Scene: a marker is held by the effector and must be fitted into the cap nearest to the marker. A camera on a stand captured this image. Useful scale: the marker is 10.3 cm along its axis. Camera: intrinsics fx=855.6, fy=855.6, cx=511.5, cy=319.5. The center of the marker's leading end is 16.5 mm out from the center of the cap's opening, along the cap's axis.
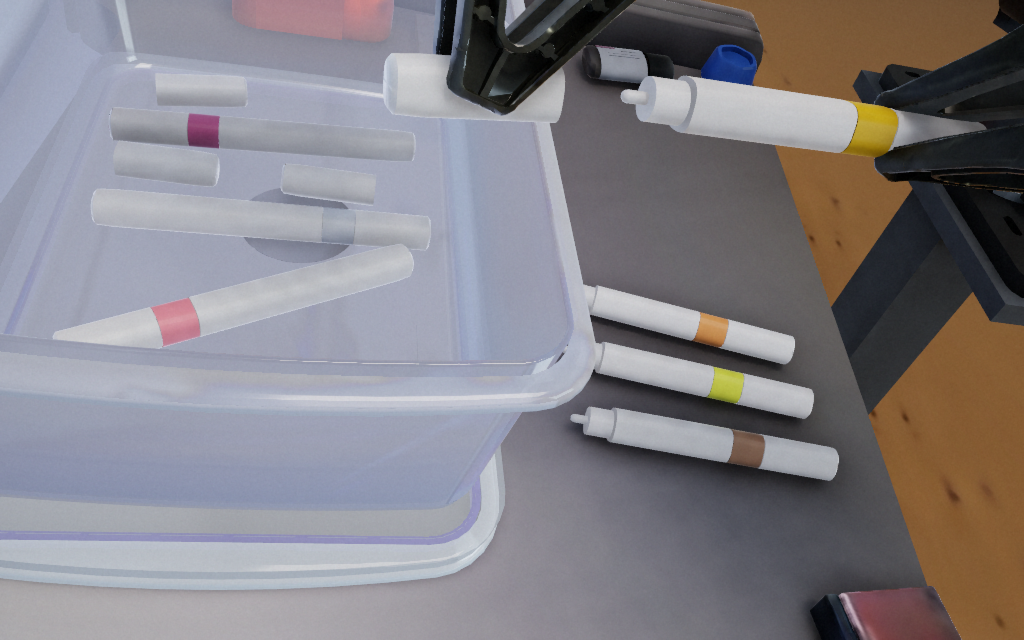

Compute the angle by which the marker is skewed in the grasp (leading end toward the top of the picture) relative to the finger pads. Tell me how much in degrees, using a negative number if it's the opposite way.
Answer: 0
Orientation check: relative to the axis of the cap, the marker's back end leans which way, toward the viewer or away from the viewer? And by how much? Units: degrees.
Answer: 1 degree toward
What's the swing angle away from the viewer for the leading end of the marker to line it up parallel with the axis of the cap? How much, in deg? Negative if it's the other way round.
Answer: -1
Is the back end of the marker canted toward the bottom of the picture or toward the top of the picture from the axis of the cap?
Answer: Down
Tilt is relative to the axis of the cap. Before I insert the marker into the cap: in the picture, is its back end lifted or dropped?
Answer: Dropped
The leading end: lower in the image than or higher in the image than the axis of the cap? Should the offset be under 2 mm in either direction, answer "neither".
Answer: neither
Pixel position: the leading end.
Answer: (621, 95)
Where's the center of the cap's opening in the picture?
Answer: (553, 92)
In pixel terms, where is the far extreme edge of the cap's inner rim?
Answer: (544, 92)
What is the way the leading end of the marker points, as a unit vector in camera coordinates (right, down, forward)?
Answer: [-0.95, -0.05, -0.32]
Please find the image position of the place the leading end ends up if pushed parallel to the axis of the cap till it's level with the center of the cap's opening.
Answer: (553, 91)
